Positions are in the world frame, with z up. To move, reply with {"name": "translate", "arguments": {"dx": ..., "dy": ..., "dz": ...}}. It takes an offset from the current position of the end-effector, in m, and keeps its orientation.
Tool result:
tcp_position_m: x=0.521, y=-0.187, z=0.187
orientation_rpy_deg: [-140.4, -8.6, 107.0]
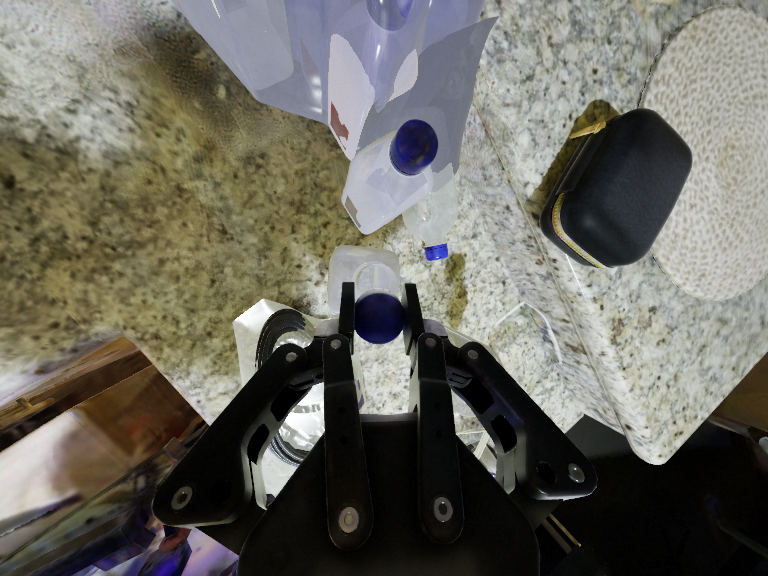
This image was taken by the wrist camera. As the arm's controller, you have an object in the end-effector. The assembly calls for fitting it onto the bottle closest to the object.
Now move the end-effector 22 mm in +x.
{"name": "translate", "arguments": {"dx": 0.022, "dy": 0.000, "dz": 0.000}}

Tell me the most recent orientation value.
[-140.4, -8.6, 107.0]
